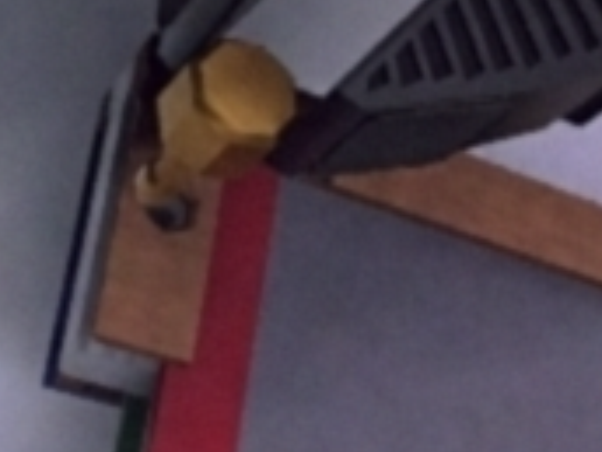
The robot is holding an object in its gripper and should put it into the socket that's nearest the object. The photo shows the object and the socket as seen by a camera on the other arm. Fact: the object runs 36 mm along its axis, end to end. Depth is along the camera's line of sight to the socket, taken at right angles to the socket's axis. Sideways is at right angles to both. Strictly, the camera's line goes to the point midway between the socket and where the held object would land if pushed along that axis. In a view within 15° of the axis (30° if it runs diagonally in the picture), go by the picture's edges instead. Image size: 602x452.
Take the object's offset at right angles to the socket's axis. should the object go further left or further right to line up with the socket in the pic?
further right
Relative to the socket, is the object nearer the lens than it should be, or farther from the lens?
Nearer
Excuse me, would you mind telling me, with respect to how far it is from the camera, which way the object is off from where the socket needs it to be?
Too near the camera
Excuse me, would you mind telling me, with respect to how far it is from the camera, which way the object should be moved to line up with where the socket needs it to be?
Farther from the camera
